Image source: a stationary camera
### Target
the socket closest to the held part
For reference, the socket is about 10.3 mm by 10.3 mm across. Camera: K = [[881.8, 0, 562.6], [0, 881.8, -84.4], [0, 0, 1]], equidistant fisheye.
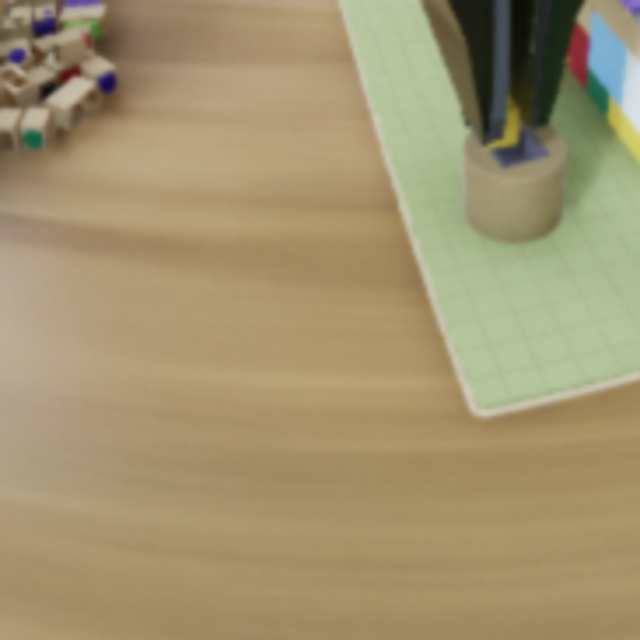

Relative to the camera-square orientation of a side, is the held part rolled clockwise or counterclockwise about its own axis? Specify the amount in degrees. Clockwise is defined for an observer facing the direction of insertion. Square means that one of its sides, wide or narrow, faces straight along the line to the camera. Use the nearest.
Hard to tell from this view: somewhere between 9° clockwise and 33° counterclockwise. A closer look or another angle would help.

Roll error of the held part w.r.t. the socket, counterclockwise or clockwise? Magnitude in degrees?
Unclear from this view: somewhere between 24° clockwise and 18° counterclockwise. A closer look or another angle would help.

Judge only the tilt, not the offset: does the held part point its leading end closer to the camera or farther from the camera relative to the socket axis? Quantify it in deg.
Unclear from this view: probably between 26° closer and 6° farther. A closer look or another angle would help.

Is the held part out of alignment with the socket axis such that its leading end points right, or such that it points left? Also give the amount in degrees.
Hard to tell from this view: probably between 8° left and 24° right. A closer look or another angle would help.

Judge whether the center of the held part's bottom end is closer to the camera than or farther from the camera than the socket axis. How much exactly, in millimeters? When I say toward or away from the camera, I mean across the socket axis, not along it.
4.5 mm closer

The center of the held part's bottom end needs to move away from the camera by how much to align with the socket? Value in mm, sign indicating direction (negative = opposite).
4.5
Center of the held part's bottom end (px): x=496, y=136
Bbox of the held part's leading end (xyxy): [475, 125, 517, 148]
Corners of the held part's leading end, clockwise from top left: x=475, y=129, x=508, y=125, x=517, y=144, x=484, y=148
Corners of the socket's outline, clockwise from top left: x=486, y=139, x=525, y=130, x=544, y=153, x=505, y=164
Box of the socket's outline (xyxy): [486, 130, 544, 164]
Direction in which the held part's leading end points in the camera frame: [-0.06, 0.93, 0.35]
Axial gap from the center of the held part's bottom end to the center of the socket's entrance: 6.1 mm
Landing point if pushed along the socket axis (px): x=496, y=157
